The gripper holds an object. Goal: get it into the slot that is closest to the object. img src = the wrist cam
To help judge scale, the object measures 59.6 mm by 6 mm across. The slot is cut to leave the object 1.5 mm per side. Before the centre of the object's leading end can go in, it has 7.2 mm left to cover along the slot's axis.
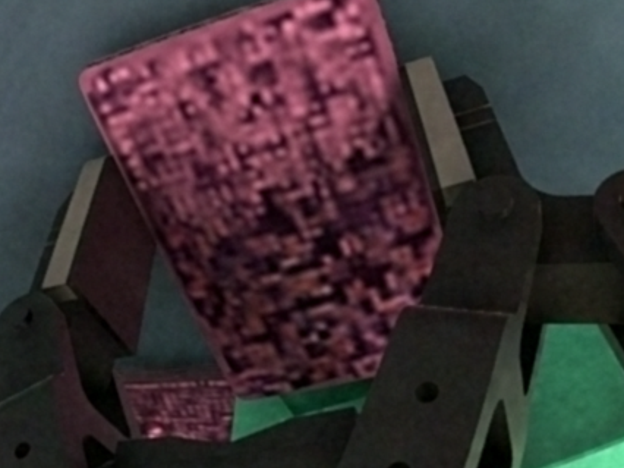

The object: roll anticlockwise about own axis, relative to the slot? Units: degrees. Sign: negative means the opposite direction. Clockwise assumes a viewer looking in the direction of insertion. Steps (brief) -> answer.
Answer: Across its leading end, its midline runs from [242, 394] to [472, 344]
Matched to the slot, that would run from [242, 395] to [472, 342]
So it's rolled about 1° clockwise
Answer: -1
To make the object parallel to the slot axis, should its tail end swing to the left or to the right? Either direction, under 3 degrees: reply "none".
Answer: left
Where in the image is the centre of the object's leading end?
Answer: [354, 372]
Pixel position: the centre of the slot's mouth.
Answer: [391, 374]
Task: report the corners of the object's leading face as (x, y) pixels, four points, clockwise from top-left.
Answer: [243, 386], [470, 336], [474, 352], [240, 402]
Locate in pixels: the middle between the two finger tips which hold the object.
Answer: [266, 153]
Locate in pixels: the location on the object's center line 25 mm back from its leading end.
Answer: [323, 295]
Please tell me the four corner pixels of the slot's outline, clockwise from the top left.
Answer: [277, 394], [507, 320], [516, 346], [276, 421]
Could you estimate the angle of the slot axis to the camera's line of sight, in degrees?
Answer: 43 degrees
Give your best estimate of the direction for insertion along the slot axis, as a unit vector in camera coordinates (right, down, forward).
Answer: [0.44, 0.81, 0.38]
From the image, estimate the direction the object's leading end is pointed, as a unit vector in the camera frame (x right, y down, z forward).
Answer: [0.35, 0.88, 0.32]
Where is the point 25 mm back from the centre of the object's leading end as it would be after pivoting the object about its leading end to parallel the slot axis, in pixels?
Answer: [313, 304]
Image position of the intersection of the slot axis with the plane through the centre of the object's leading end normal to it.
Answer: [381, 357]
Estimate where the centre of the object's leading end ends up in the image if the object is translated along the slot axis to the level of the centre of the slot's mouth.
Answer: [364, 389]
